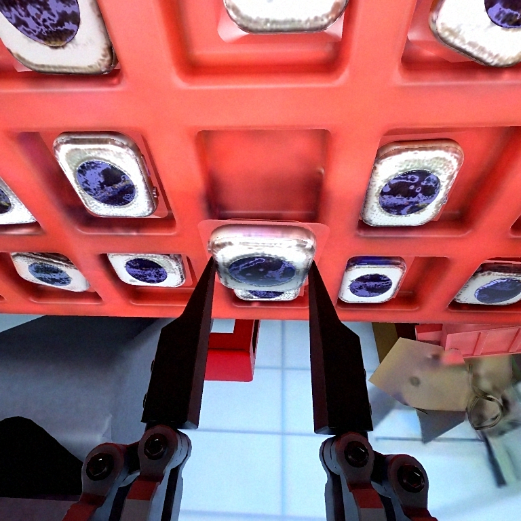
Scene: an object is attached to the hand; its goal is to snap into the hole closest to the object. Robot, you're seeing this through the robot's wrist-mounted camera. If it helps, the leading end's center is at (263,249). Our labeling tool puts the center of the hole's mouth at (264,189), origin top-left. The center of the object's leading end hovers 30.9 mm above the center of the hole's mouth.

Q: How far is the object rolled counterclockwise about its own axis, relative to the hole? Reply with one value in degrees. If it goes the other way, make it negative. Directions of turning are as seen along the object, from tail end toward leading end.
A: -4

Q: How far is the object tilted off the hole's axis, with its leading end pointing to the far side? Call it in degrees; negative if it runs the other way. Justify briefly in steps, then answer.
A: If it were straight, the object would be seen about 49° from end-on
It's seen about 60° from end-on
Its tail end leans 60 - 49 = 11° to the far side, so its leading end points to the near side
=> -11

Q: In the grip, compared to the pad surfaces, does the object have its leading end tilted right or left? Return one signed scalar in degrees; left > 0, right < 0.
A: 0

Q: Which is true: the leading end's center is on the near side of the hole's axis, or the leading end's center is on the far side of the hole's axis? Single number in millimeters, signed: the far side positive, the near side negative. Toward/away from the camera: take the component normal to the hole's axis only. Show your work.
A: Leading end at (263,249), hole at (264,189)
Gap along the axis ≈ 30.9 mm
Pushed straight in, it lands at (265,200)
Its miss has a component of 10.2 px to the far side
Scale that way ≈ 1.73 px/mm
Offset = 10.2 / 1.73 = 5.9 mm
=> 5.9

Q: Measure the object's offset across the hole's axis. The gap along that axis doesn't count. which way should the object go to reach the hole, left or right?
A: left

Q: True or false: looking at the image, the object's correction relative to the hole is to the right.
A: False

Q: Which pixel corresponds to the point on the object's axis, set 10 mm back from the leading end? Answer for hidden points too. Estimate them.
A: (262,272)

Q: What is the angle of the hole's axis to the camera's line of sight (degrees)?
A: 38°

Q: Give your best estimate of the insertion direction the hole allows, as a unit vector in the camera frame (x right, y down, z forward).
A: [0.04, -0.78, 0.63]
